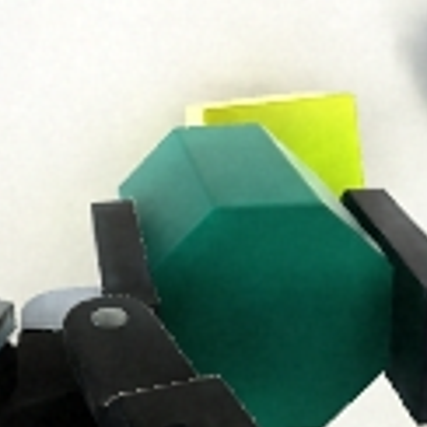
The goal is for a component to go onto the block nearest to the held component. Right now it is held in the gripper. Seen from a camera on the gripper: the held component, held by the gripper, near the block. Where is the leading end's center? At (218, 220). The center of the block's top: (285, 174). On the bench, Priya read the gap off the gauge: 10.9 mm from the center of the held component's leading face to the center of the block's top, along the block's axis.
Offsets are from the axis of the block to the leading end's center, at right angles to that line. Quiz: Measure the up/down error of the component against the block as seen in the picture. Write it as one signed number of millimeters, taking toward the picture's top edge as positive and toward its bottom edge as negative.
-8 mm
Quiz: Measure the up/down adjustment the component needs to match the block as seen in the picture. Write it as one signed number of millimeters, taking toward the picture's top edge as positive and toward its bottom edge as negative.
+8 mm
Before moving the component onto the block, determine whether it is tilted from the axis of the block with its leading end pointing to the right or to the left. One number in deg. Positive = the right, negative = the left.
-6
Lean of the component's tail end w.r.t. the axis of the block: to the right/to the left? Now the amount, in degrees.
right, 6 degrees
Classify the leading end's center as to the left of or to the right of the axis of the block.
left
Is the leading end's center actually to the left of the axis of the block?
yes
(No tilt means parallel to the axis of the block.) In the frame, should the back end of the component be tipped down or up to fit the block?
up
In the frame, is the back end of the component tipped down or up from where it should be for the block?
down
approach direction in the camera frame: [0.10, -0.01, 0.99]
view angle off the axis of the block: 10 degrees
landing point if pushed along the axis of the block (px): (213, 213)
